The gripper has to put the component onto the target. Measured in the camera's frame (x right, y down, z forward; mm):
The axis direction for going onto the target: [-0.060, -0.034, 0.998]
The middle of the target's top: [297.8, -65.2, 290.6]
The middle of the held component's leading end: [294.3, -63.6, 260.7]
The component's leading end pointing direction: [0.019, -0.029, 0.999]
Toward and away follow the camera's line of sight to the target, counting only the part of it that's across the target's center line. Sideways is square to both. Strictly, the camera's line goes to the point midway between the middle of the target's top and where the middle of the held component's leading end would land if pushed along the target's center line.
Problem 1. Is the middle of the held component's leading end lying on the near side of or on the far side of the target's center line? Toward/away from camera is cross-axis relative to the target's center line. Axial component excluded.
Near side
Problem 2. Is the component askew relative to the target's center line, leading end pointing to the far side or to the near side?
Far side
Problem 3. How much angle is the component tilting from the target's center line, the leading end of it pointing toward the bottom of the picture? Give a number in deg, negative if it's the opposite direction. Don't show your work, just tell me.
1.1
